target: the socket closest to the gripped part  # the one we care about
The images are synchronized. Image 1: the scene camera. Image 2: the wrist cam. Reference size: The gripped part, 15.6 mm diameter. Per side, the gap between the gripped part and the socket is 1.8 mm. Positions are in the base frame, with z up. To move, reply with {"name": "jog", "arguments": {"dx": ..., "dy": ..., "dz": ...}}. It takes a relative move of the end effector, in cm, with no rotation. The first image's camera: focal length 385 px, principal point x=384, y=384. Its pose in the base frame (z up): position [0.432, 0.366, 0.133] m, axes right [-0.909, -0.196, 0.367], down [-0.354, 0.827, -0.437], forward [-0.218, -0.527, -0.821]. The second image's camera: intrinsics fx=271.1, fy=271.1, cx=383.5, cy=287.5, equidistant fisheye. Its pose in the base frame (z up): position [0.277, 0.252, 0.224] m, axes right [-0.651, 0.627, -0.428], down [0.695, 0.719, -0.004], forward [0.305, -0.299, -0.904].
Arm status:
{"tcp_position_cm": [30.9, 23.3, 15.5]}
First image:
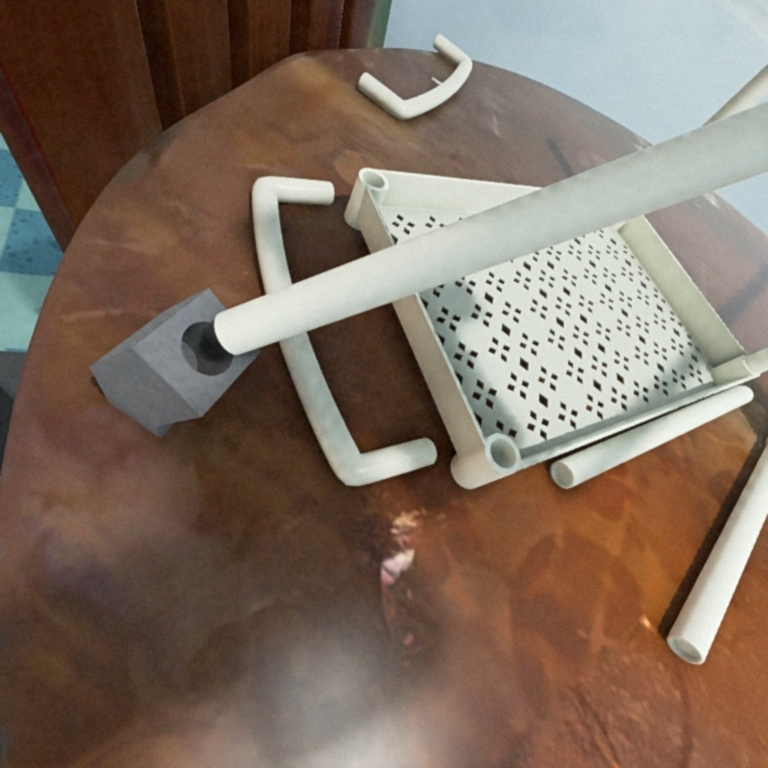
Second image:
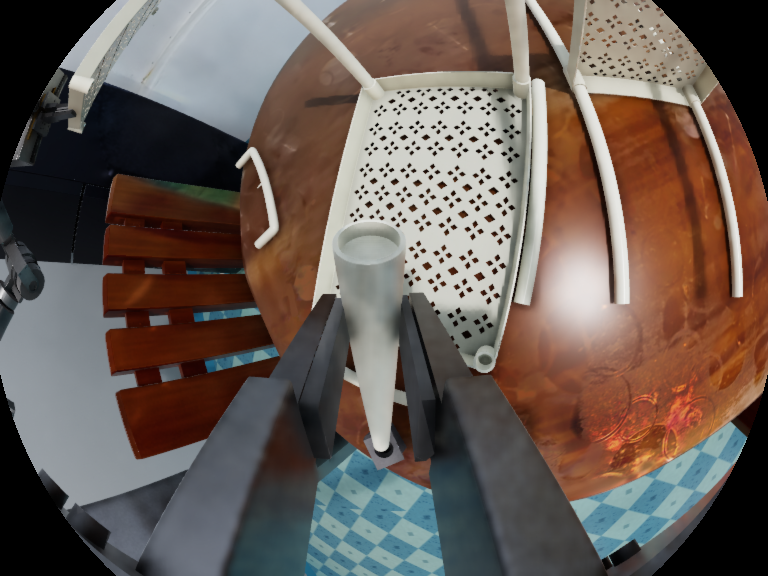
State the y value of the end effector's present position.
23.3 cm

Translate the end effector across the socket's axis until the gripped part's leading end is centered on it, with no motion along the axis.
{"name": "jog", "arguments": {"dx": 0.2, "dy": 0.7, "dz": 0.1}}
